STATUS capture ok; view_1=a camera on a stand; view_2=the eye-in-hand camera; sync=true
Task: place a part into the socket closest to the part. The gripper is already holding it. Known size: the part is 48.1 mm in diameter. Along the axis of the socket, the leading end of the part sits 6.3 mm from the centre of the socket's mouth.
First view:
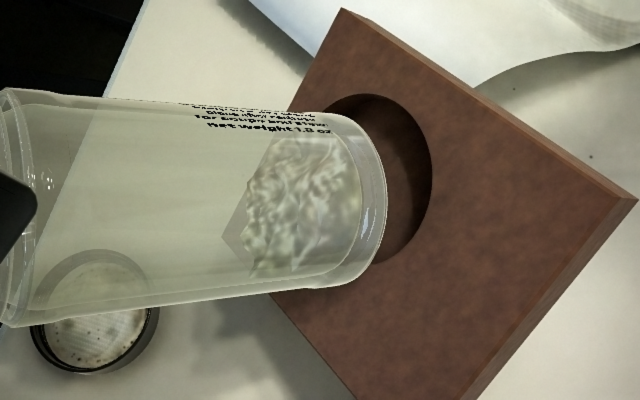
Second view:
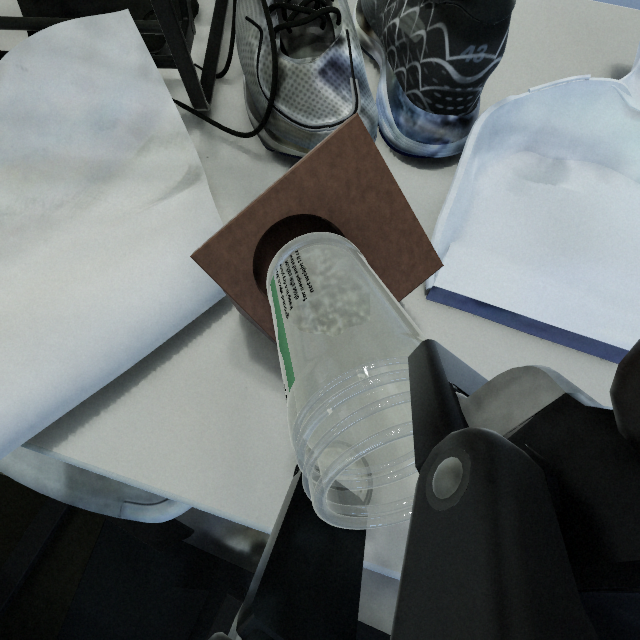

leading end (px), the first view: (332, 199)
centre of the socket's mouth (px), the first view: (356, 179)
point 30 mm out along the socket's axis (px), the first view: (284, 173)
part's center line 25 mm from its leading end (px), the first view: (256, 201)
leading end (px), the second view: (316, 279)
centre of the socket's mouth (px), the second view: (304, 267)
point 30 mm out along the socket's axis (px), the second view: (318, 282)
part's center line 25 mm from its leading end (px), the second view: (328, 307)
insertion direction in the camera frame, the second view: [-0.23, -0.35, 0.91]
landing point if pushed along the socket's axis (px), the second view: (313, 276)
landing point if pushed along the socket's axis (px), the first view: (346, 200)
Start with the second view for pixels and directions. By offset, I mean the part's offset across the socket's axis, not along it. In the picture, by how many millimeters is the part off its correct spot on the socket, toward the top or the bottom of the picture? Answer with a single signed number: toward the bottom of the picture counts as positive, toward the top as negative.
+5 mm
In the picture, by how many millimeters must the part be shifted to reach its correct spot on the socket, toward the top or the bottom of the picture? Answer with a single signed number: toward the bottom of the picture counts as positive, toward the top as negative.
-5 mm
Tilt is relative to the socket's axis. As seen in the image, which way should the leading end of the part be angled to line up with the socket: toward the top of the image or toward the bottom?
bottom
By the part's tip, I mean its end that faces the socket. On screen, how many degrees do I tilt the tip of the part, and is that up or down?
13.7°, down
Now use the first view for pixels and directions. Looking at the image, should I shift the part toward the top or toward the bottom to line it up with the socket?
Shift it toward the top of the image.
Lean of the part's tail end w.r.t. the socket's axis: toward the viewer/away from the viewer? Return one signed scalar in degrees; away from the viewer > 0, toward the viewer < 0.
13.3
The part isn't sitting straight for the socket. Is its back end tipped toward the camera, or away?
Away
